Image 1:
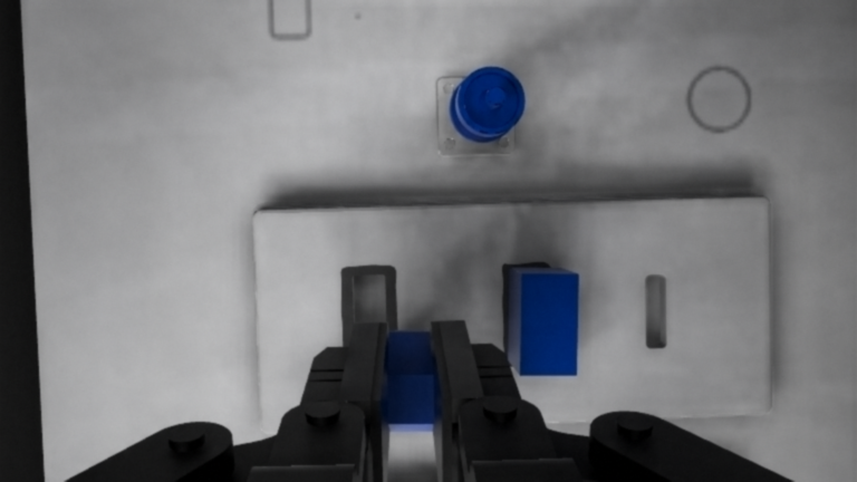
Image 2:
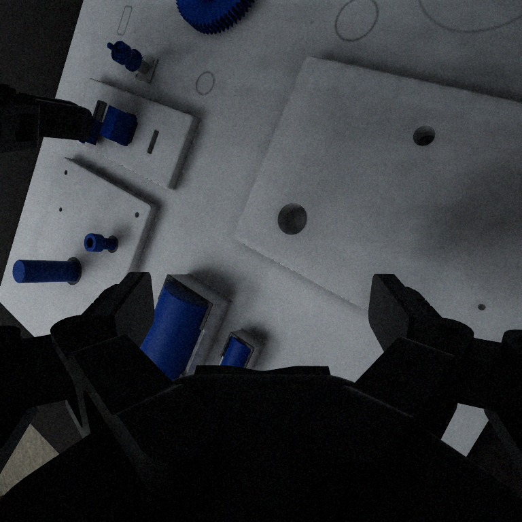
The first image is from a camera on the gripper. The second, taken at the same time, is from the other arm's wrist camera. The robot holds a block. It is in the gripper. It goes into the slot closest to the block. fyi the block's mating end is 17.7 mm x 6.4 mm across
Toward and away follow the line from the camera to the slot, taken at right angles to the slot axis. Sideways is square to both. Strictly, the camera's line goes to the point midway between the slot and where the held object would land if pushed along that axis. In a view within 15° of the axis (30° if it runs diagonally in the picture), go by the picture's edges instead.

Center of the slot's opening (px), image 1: (369, 318)
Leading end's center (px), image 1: (409, 370)
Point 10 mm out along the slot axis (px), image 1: (368, 325)
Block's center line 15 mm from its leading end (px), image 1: (410, 386)
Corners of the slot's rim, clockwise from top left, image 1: (352, 275), (384, 274), (387, 361), (354, 362)
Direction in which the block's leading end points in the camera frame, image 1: [-0.03, -0.05, 1.00]
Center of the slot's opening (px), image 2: (97, 116)
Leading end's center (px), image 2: (96, 132)
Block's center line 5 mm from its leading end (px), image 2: (91, 130)
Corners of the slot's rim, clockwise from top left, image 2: (99, 102), (104, 105), (96, 130), (91, 127)
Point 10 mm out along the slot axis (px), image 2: (86, 111)
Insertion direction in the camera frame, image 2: [0.48, 0.03, 0.87]
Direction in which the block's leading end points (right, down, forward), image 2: [0.51, 0.03, 0.86]
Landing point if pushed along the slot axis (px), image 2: (99, 133)
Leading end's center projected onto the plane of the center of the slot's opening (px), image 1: (409, 367)
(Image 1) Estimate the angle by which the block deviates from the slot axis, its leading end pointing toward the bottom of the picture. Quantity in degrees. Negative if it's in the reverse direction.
0
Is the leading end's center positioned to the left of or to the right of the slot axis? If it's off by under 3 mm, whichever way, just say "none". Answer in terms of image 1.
Right
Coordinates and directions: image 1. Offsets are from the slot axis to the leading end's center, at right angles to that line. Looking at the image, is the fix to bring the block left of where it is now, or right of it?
The fix is to bring it left.
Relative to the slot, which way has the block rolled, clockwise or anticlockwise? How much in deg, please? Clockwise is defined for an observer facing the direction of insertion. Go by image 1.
1° clockwise
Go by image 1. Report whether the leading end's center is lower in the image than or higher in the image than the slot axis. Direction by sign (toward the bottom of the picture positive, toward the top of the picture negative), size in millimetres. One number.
11.1
